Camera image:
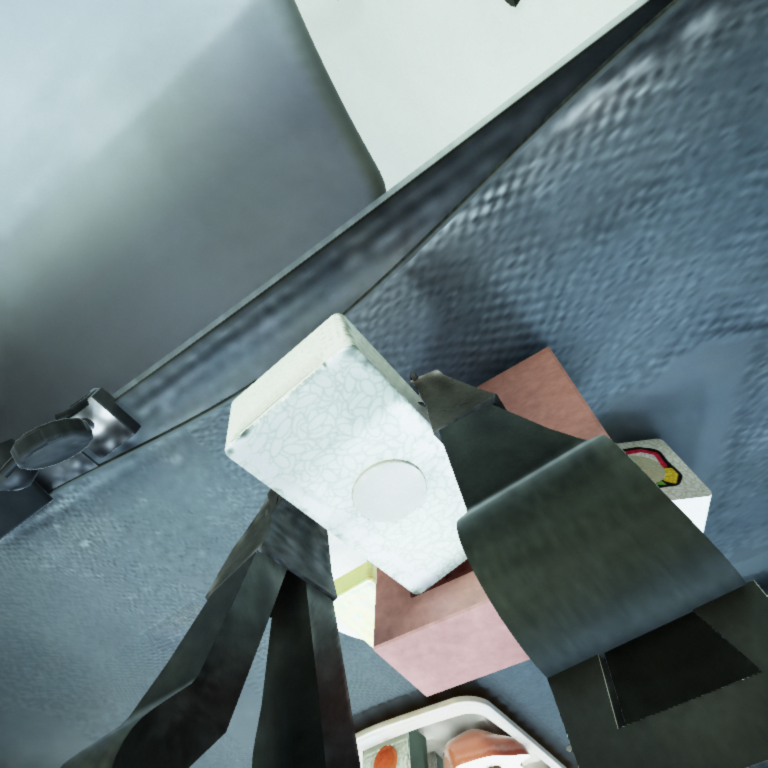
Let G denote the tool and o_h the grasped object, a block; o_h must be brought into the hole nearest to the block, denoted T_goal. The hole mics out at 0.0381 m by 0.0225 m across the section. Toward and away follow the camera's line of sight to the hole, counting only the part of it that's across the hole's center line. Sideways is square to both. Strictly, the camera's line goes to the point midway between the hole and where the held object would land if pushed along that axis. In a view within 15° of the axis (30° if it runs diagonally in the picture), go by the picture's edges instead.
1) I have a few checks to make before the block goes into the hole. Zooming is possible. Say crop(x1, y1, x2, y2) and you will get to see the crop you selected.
crop(230, 270, 670, 710)
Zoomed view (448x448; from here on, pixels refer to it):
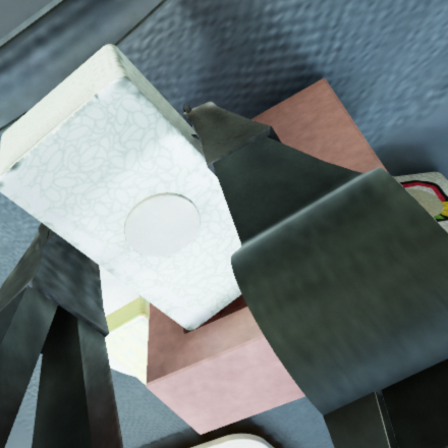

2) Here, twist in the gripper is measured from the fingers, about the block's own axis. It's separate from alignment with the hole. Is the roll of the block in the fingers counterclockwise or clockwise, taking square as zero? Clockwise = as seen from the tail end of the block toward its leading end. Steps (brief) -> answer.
Across its leading end, its midline runs from (181,303) to (279,228)
Square in the fingers, that would run from (180,297) to (282,234)
So it's rolled about 7° counterclockwise
Final answer: Counterclockwise

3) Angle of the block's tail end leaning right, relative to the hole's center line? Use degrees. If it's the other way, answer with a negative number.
-6

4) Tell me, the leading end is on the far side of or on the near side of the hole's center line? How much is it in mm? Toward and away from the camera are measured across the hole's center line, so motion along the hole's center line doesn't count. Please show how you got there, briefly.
Leading end at (229,267), hole at (238,275)
Gap along the axis ≈ 2.4 mm
Pushed straight in, it lands at (234,272)
Its miss has a component of 5.2 px to the far side
Scale that way ≈ 2.48 px/mm
Offset = 5.2 / 2.48 = 2.1 mm
Final answer: Far side, 2.1 mm

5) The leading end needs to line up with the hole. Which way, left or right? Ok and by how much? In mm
Right, 0.5 mm

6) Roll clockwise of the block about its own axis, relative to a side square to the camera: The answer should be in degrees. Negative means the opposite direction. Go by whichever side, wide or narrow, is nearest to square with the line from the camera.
18

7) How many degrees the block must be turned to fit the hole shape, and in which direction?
11° clockwise

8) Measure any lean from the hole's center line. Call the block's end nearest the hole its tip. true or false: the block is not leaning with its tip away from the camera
false

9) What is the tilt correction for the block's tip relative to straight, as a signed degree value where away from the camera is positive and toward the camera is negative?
-5°

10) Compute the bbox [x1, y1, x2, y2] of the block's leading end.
[173, 206, 296, 333]

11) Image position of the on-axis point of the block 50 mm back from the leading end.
(112,164)

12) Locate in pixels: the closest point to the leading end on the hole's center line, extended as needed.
(234,269)

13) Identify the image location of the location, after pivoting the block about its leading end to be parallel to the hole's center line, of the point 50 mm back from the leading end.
(124,143)
